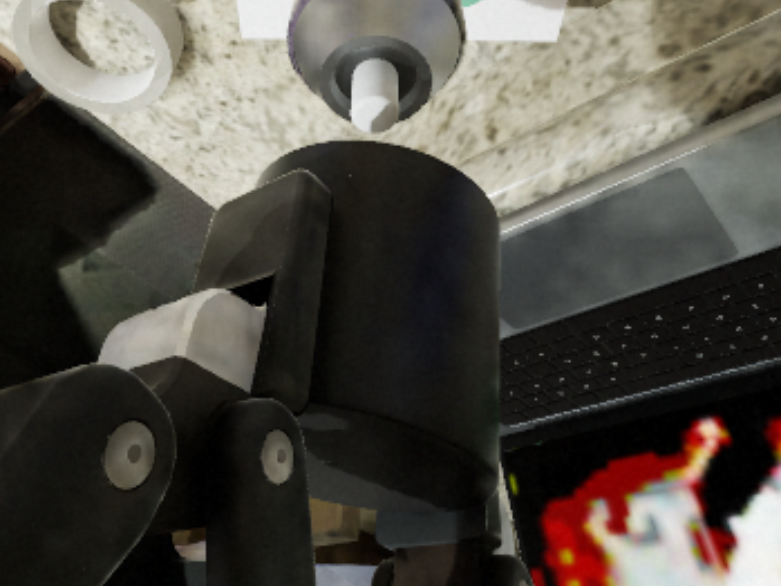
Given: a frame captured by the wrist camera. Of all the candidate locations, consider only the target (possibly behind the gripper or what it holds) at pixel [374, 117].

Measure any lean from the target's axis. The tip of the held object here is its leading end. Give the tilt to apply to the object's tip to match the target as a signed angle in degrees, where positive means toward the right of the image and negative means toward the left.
-7°
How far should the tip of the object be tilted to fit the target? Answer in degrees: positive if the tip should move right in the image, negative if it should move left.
-7°
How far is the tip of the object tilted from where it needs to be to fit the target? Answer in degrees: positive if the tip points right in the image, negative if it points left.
+7°
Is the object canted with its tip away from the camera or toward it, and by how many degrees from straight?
Tip toward the camera, 5°
